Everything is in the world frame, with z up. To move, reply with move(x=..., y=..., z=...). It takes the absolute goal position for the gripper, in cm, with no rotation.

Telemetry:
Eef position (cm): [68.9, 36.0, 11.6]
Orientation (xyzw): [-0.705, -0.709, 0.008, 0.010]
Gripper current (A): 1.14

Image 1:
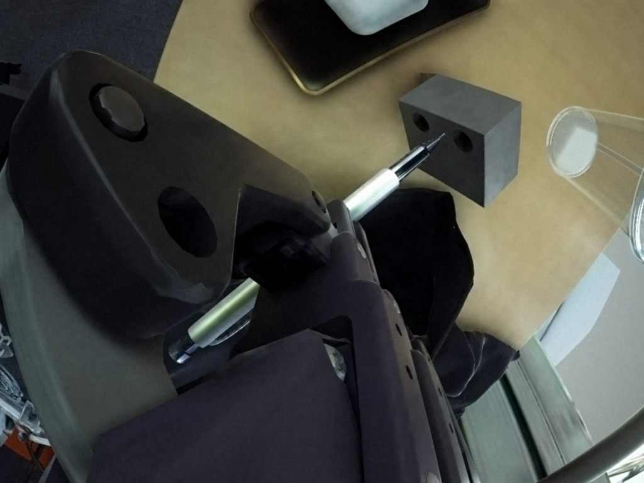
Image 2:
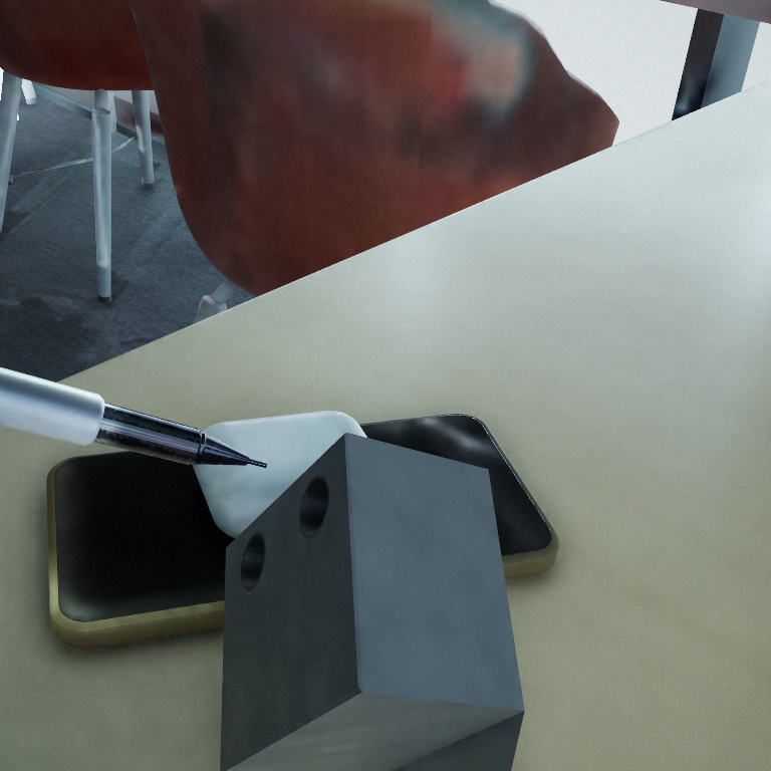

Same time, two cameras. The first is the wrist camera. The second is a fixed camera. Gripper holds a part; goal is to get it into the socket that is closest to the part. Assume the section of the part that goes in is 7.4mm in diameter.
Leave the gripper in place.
move(x=68.9, y=36.0, z=11.6)
